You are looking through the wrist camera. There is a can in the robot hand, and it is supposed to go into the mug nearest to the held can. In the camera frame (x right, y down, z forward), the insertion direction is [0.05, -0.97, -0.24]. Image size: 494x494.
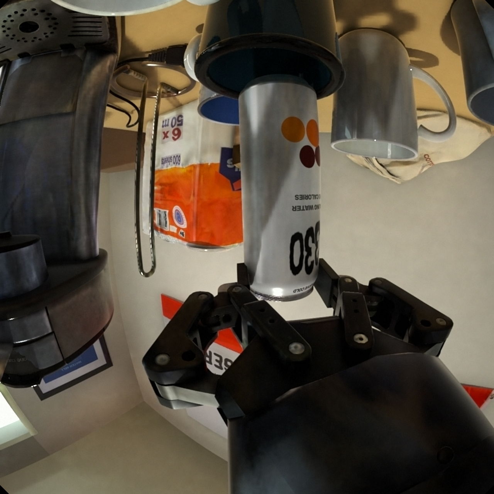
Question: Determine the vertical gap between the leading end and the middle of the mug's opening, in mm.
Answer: 5
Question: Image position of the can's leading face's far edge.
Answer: (275,99)
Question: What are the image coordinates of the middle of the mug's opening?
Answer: (268,79)
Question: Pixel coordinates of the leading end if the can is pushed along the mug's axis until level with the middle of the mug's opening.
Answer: (276,82)
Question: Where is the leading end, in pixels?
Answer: (276,87)
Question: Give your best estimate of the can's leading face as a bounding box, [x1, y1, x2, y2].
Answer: [244, 73, 309, 99]
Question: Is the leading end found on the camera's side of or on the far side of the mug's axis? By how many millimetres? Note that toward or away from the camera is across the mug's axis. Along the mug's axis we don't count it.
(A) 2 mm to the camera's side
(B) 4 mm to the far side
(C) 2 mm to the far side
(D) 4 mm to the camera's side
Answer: B
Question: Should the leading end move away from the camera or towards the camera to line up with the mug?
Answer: towards
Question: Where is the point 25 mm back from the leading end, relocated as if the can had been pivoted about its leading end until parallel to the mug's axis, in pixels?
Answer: (275,119)
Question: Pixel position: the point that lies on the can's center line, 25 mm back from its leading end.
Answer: (279,119)
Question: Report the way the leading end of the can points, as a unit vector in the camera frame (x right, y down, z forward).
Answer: [-0.05, -0.97, -0.23]
